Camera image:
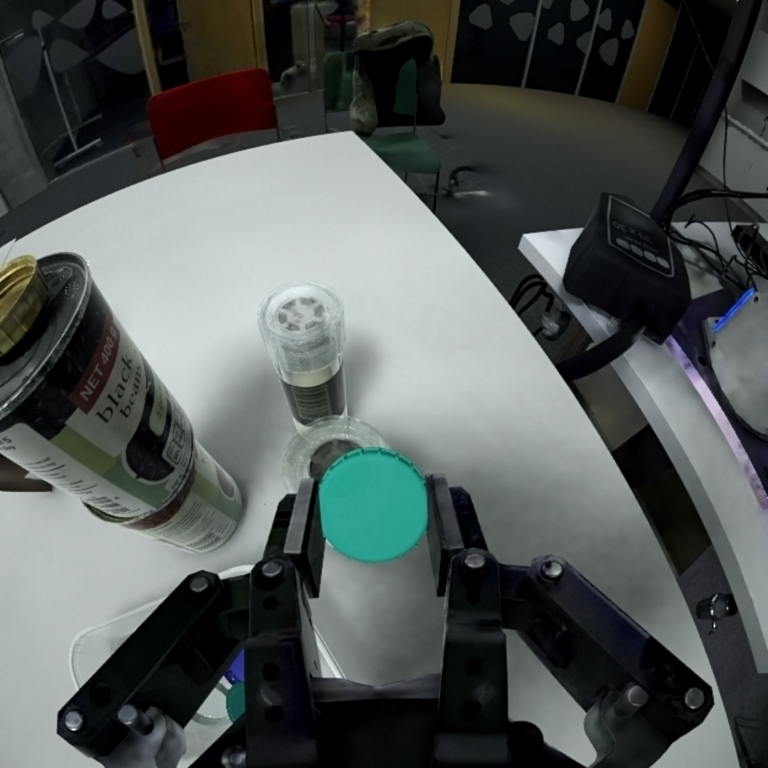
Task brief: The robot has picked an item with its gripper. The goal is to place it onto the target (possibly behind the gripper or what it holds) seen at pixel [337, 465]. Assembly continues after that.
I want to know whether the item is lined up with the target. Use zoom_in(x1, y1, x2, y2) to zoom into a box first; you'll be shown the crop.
zoom_in(180, 370, 560, 750)
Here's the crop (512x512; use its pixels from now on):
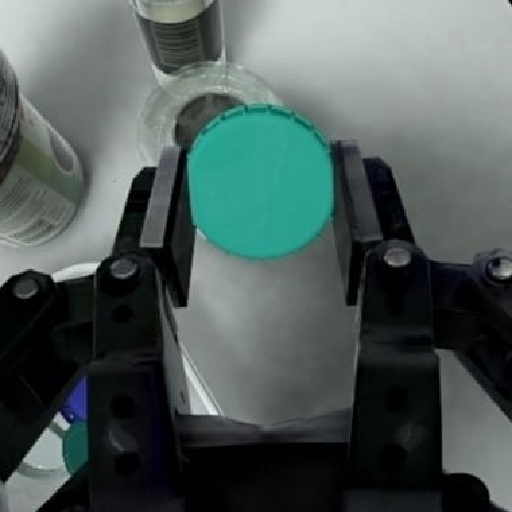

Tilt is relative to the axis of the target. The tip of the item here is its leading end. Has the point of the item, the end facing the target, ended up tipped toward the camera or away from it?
Away from it

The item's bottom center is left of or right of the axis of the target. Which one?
Right

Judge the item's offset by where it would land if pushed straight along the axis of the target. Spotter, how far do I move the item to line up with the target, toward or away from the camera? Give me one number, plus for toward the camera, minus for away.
-20.4 mm

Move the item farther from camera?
Yes

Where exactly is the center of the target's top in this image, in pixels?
[211, 128]

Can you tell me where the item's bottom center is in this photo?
[260, 179]

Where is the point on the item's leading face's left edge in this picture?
[185, 184]

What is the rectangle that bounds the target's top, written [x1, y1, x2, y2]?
[136, 60, 289, 204]

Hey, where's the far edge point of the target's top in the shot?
[206, 59]

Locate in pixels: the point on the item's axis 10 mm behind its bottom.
[259, 188]

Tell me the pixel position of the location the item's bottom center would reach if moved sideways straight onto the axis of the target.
[208, 113]

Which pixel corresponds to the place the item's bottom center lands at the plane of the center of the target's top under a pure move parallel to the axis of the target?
[259, 189]

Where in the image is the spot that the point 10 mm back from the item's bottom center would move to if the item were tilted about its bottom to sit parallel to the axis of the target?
[261, 169]
